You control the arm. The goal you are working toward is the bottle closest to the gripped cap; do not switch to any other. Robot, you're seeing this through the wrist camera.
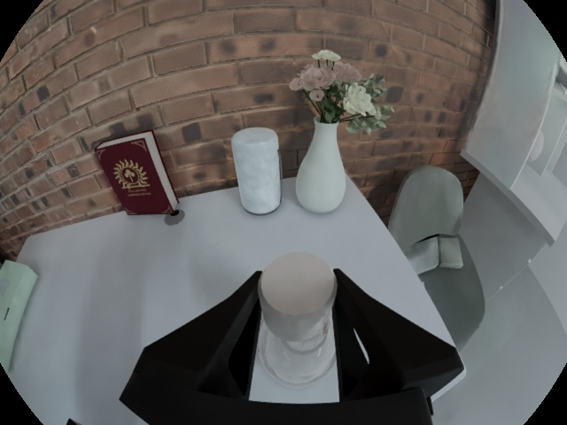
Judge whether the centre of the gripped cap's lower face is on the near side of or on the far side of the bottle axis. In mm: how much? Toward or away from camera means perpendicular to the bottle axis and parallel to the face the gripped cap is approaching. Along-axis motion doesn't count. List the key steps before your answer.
Leading end at (296, 309), bottle at (306, 320)
Gap along the axis ≈ 29.8 mm
Pushed straight on, it lands at (295, 325)
Its miss has a component of 5.6 px to the near side
Scale that way ≈ 1.38 px/mm
Offset = 5.6 / 1.38 = 4.1 mm
So: Near side, 4.1 mm
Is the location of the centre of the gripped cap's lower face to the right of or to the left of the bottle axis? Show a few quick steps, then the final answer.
Leading end at (296, 309), bottle at (306, 320)
Gap along the axis ≈ 29.8 mm
Pushed straight on, it lands at (295, 325)
Its miss has a component of 10.4 px left
Scale that way ≈ 1.51 px/mm
Offset = 10.4 / 1.51 = 6.9 mm
So: Left
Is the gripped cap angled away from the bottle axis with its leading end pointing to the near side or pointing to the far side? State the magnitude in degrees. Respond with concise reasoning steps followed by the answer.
If it were straight, the gripped cap would be seen about 21° from end-on
It's seen about 26° from end-on
Its upper end leans 26 - 21 = 5° to the far side, so its leading end points to the near side
So: Near side, 5°
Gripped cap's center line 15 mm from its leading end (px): (297, 296)
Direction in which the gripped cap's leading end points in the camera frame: [0.03, 0.77, 0.63]
